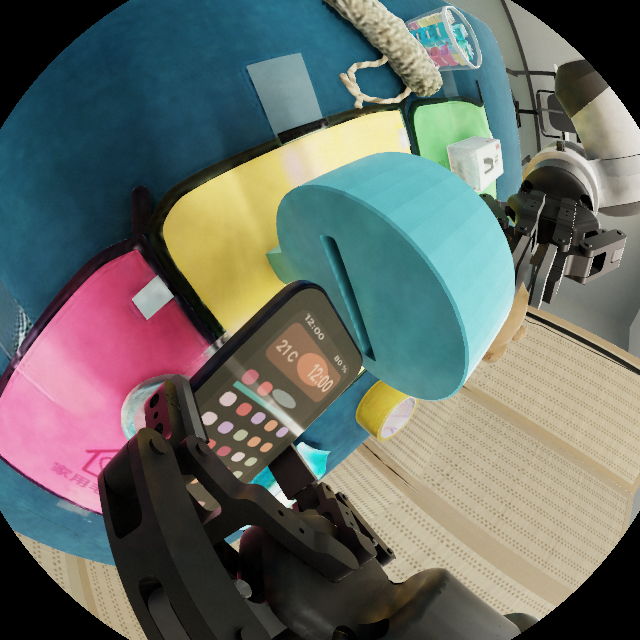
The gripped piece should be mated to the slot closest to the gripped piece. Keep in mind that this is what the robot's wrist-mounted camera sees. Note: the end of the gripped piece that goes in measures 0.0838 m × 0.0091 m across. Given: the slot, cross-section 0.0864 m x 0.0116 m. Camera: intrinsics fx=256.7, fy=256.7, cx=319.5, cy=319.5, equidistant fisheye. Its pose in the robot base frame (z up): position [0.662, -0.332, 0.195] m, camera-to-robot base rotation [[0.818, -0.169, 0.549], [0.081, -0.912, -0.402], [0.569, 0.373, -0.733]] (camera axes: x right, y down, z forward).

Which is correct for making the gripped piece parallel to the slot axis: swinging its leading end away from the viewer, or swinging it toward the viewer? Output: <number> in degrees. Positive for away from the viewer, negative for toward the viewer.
4.1

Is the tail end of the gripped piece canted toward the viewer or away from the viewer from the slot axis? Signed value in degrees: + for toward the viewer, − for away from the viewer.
-4.1

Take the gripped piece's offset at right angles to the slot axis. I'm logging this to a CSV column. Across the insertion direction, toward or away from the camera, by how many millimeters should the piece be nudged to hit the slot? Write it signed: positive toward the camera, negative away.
11.8

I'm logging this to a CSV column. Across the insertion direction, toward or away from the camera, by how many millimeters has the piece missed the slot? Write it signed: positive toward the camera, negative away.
-11.8

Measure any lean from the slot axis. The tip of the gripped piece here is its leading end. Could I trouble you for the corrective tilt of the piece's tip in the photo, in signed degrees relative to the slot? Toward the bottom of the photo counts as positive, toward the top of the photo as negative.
+5.7°

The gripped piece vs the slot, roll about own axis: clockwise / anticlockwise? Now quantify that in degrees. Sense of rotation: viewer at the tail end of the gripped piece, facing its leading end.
0.8° clockwise

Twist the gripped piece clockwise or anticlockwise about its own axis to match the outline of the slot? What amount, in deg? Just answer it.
0.8° anticlockwise

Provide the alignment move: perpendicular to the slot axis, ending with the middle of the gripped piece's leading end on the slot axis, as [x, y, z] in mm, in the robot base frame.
[-5.1, 8.8, 6.6]

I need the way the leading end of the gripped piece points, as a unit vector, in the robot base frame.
[0.80, 0.60, -0.02]
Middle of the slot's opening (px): (353, 308)
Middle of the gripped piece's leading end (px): (342, 324)
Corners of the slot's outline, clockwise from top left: (318, 234), (334, 237), (376, 362), (364, 354)
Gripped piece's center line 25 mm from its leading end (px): (311, 356)
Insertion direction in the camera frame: [0.75, -0.60, 0.27]
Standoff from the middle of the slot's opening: 0.0058 m
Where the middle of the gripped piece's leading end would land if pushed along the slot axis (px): (350, 317)
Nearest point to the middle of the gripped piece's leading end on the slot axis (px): (345, 315)
